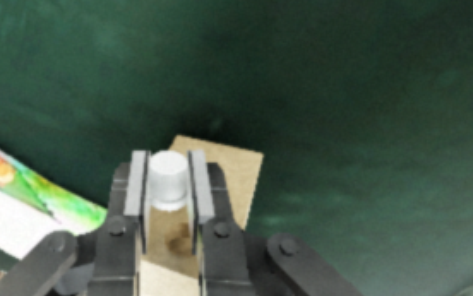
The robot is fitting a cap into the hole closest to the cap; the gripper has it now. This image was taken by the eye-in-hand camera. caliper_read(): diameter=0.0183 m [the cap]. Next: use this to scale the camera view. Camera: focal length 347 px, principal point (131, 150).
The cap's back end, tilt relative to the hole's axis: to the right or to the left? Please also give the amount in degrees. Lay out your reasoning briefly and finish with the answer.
Leading end at (167, 195)
10 mm back along its center line: (167, 178)
If it were straight, that would be at (167, 178)
The difference has a component of 0.1 px to the right
At about 2.44 px/mm, that's 0.1 / 2.44 = 0.0 mm
Its back end leans asin(0.0 / 10) = 0° that way
So: 0°
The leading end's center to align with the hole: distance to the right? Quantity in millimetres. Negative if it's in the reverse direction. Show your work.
Leading end at (167, 195), hole at (185, 239)
Gap along the axis ≈ 26.6 mm
Pushed straight in, it lands at (166, 234)
Its miss has a component of 18.4 px to the left
Scale that way ≈ 2.13 px/mm
Offset = 18.4 / 2.13 = 8.6 mm
So: +8.6
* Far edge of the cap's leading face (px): (168, 180)
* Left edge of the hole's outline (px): (163, 237)
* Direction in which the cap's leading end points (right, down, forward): [0.05, 0.79, 0.62]
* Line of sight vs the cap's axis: 45°
